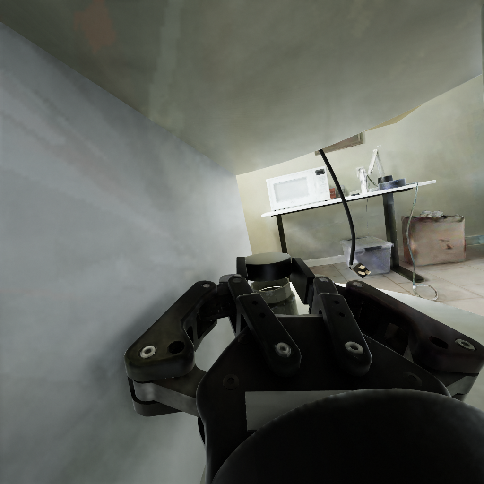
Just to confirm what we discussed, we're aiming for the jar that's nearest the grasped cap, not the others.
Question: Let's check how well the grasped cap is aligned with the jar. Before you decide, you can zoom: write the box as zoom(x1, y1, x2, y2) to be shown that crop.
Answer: zoom(220, 230, 320, 330)
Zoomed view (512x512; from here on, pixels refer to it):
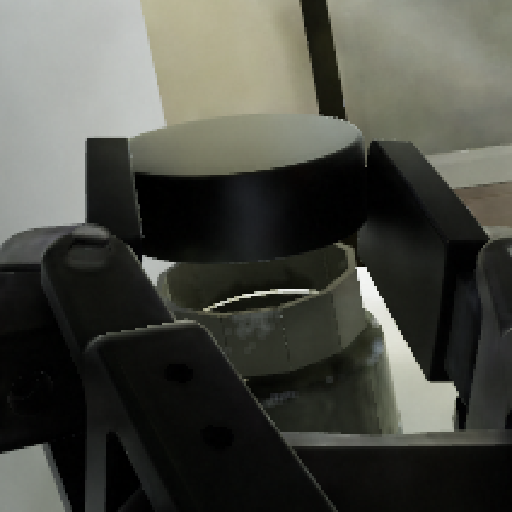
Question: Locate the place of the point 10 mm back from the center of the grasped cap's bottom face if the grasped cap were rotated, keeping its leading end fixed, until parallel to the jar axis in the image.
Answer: (229, 166)
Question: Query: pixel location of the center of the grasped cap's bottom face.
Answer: (240, 221)
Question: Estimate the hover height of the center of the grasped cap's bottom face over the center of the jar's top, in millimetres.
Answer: 13.2
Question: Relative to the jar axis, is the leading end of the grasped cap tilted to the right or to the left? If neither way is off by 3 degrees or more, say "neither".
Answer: left
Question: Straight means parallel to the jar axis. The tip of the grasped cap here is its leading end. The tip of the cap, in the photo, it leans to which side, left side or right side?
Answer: left
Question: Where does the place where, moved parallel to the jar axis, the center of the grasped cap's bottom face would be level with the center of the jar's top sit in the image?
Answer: (254, 292)
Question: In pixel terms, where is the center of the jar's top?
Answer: (253, 271)
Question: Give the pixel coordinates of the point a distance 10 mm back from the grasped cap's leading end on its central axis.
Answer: (234, 165)
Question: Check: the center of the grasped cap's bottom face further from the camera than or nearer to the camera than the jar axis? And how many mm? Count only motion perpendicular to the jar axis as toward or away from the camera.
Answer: 9.9 mm nearer
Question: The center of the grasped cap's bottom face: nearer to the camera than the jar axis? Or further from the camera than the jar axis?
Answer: nearer
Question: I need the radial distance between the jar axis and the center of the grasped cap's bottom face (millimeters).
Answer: 9.9
